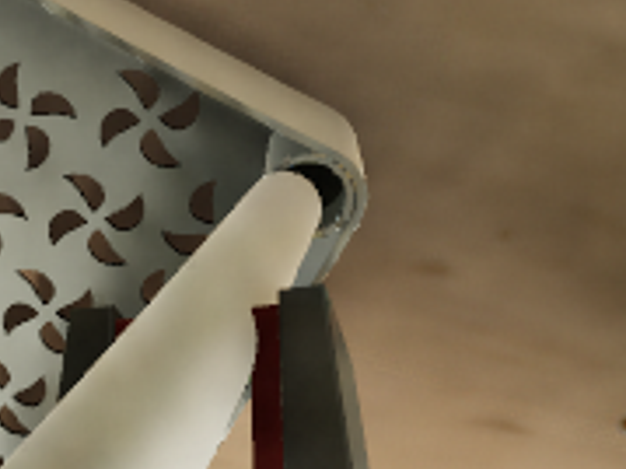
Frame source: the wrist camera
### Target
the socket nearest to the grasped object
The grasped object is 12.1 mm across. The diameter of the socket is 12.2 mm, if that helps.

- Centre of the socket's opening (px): (308, 197)
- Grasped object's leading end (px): (284, 207)
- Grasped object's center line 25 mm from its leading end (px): (264, 238)
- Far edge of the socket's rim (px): (306, 230)
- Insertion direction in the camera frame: [0.03, -0.15, 0.99]
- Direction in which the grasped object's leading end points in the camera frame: [0.11, 0.05, 0.99]
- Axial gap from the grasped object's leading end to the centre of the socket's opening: 9.6 mm
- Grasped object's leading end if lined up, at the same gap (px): (308, 218)
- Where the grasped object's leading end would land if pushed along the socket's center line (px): (286, 187)

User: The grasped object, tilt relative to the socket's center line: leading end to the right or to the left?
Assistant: Right

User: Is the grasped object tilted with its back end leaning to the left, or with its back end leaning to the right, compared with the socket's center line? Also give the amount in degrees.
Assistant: Left, 5.3°

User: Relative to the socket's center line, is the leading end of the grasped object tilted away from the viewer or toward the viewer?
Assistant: Away

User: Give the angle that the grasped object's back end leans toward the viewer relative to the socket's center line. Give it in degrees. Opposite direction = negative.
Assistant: 11.1

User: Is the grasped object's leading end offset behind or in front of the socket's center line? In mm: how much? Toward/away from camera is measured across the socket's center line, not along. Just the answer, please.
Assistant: In front, 1.7 mm

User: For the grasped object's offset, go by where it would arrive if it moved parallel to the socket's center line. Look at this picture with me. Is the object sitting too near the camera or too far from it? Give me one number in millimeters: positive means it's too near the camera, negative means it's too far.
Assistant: +1.7 mm

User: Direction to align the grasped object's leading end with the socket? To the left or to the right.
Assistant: Right

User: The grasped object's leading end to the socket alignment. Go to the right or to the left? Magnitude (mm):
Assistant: Right, 3.9 mm
